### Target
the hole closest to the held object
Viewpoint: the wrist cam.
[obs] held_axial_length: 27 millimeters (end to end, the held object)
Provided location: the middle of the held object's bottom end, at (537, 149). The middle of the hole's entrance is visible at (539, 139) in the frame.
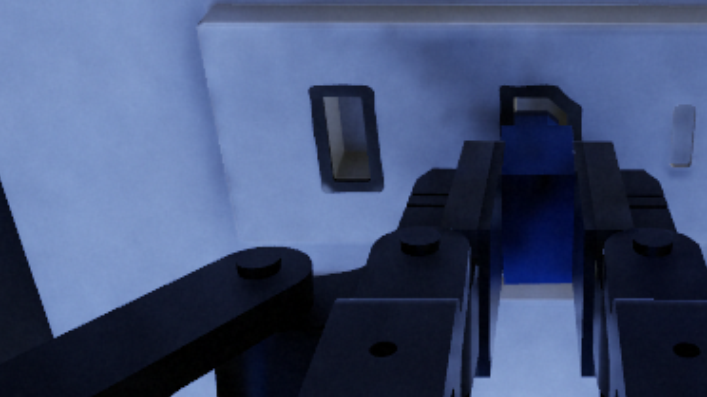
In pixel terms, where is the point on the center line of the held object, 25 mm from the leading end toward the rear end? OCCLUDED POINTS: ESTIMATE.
(537, 224)

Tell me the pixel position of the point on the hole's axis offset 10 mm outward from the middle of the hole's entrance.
(538, 170)

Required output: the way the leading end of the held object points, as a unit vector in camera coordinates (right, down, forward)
[-0.02, -0.40, 0.92]

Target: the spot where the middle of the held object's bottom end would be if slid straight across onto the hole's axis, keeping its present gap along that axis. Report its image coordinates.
(539, 149)

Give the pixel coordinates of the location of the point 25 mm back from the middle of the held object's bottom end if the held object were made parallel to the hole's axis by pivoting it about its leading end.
(534, 234)

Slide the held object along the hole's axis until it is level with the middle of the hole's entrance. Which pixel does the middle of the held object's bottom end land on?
(538, 140)

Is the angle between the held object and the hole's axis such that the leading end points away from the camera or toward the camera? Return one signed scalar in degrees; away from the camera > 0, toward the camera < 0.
5

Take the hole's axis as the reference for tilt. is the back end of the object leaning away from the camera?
no

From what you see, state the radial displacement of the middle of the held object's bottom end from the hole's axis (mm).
0 mm
